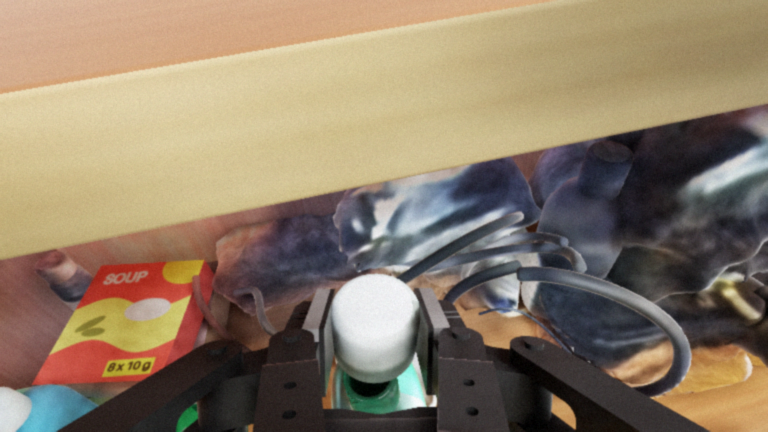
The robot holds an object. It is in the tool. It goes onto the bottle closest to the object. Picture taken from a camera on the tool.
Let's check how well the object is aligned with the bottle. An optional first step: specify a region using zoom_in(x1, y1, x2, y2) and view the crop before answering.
zoom_in(300, 272, 460, 432)
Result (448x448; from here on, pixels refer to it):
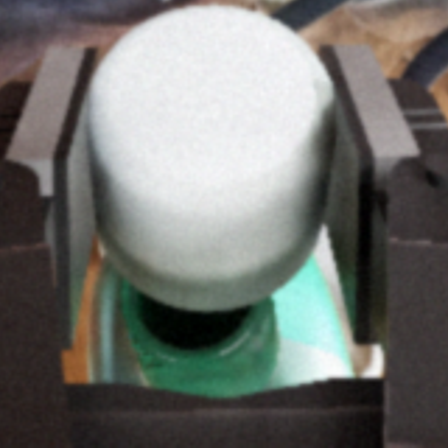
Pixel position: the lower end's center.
(209, 199)
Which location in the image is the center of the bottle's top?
(194, 287)
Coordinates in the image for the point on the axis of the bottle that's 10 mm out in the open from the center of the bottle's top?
(186, 257)
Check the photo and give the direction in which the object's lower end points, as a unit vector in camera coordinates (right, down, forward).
[-0.03, 0.75, 0.66]
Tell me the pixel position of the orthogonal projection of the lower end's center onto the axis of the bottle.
(176, 214)
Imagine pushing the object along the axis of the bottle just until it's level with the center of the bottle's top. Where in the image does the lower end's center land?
(224, 273)
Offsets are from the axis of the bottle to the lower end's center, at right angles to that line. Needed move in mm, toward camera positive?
0.9 mm
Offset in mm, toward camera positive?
-0.9 mm
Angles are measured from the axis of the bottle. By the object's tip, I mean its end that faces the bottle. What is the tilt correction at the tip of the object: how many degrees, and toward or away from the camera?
2° away from the camera
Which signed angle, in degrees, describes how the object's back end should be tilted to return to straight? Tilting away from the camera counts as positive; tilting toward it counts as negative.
-2°
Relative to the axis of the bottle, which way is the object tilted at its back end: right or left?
Right
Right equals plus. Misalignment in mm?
4.8 mm
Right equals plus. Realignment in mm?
-4.8 mm
